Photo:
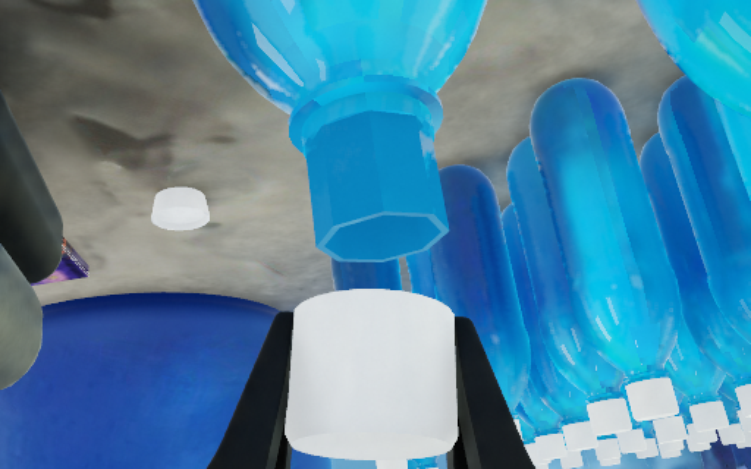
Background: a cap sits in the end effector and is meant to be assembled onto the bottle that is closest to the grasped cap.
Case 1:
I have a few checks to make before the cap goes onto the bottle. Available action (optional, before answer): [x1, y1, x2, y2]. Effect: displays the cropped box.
[140, 79, 530, 469]
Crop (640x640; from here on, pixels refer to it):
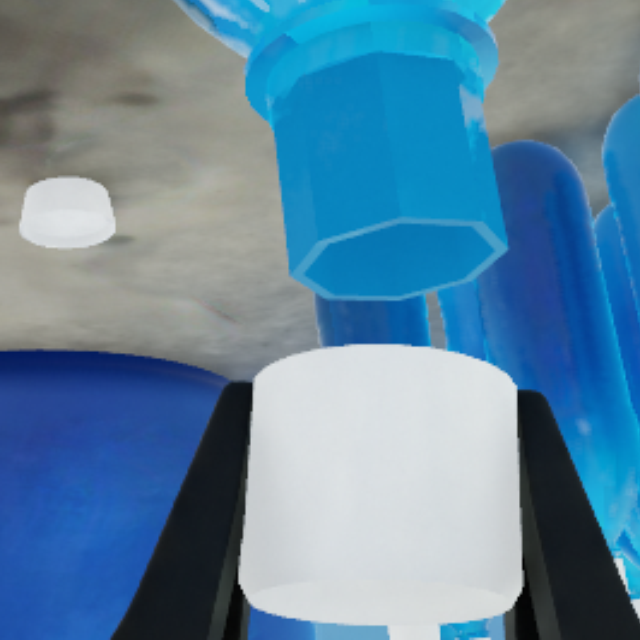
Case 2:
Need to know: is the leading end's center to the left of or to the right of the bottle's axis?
left
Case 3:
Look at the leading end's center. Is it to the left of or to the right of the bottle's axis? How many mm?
3.9 mm left
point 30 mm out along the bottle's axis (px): (438, 521)
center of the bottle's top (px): (399, 262)
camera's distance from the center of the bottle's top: 13.7 cm
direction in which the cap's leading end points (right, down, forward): [0.02, -0.90, 0.44]
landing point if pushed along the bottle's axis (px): (369, 286)
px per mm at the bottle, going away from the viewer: 3.2
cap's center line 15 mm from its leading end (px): (382, 521)
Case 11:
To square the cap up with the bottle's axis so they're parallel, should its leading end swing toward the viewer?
yes
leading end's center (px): (384, 393)
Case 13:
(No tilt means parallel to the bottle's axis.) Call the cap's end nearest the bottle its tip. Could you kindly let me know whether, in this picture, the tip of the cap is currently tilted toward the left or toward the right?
The tip is tilted toward the right.
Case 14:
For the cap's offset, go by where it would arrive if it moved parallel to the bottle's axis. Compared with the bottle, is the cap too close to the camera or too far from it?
Too far
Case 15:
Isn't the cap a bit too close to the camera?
No
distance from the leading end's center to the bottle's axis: 7.6 mm
